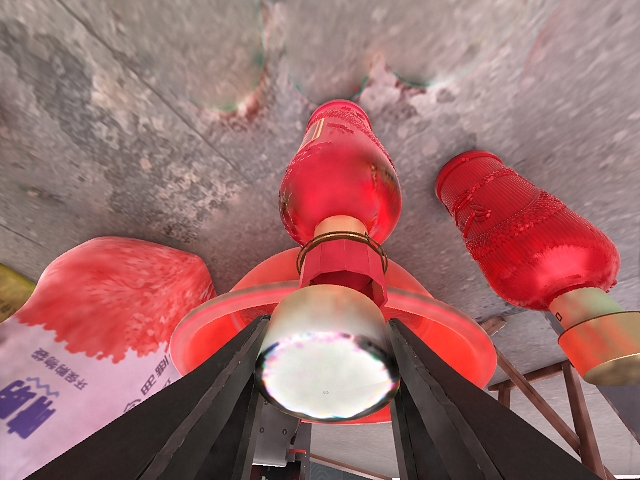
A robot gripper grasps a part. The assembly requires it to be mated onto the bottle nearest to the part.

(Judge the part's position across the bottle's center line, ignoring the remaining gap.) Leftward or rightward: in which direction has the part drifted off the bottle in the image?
Leftward
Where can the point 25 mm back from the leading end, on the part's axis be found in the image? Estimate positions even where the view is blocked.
x=325, y=393
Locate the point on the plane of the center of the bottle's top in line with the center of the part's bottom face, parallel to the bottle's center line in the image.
x=328, y=298
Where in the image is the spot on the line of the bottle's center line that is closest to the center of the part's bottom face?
x=343, y=330
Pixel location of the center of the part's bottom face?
x=327, y=329
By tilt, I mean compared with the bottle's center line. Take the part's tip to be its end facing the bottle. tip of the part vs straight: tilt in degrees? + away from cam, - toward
+13°
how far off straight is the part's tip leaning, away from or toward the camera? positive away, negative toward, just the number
+13°
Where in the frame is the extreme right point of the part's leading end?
x=385, y=330
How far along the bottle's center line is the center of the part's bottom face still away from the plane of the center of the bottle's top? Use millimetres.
14.9 mm
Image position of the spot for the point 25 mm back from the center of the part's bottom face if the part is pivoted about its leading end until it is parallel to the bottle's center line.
x=324, y=401
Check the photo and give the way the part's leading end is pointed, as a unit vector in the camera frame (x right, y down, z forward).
[0.05, -0.46, 0.89]
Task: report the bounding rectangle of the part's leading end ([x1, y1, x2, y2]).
[270, 283, 385, 366]
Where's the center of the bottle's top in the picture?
x=342, y=299
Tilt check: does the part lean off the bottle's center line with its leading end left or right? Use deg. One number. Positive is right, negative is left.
-1
